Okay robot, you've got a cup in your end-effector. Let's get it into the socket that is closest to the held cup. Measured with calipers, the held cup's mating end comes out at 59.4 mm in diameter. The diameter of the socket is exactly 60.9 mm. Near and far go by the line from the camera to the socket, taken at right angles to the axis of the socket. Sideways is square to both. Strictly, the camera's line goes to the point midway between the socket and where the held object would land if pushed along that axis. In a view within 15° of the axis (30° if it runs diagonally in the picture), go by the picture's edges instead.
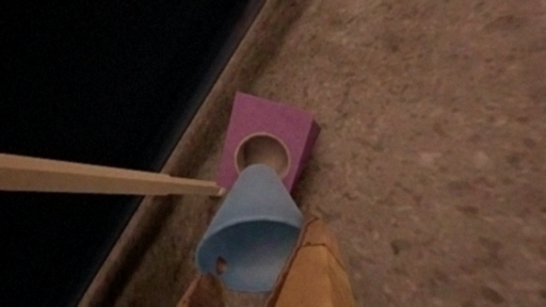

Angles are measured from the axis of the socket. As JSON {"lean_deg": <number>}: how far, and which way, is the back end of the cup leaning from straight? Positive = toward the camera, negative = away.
{"lean_deg": -12.8}

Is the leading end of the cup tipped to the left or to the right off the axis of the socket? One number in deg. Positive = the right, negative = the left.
-14.1

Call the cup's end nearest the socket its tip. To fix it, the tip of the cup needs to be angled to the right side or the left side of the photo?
It needs to be angled to the right side.

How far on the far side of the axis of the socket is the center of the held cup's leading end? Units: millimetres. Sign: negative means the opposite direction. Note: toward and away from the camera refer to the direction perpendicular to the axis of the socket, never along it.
16.0

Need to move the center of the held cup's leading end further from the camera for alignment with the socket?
no
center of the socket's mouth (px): [262, 160]
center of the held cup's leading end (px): [258, 179]
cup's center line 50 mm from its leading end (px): [258, 213]
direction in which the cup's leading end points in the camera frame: [-0.07, -0.48, 0.87]

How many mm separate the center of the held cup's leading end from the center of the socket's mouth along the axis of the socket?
Unclear at this size: roughly 2 to 25 mm. A closer look would help.
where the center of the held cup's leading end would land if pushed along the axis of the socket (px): [260, 174]
